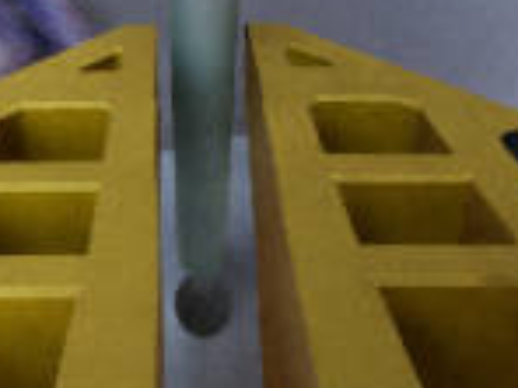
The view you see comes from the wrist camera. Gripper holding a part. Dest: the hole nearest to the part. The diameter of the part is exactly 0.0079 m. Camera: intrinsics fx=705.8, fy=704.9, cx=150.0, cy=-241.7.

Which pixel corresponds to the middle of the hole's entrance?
(203, 303)
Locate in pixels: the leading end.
(201, 250)
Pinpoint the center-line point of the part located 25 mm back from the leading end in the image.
(201, 174)
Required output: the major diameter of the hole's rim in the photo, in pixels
68
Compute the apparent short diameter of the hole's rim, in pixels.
58
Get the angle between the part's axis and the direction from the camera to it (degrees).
21
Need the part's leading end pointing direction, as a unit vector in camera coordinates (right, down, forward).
[0.04, 0.83, 0.56]
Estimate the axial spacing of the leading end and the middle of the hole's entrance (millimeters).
9
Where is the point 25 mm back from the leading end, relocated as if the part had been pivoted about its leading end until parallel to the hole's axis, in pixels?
(198, 162)
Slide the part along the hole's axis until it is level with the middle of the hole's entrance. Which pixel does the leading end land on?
(202, 277)
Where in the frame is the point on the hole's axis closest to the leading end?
(202, 276)
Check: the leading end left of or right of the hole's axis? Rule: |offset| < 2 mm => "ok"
ok
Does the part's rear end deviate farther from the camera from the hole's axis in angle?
No
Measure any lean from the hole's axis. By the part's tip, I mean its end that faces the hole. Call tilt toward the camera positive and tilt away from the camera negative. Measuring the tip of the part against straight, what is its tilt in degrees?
-4°
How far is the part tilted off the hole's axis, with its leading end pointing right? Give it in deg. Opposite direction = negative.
-1
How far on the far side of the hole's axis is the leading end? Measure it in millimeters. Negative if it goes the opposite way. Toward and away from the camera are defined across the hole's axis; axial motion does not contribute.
4
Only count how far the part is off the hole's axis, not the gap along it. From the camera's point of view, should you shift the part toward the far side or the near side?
The near side
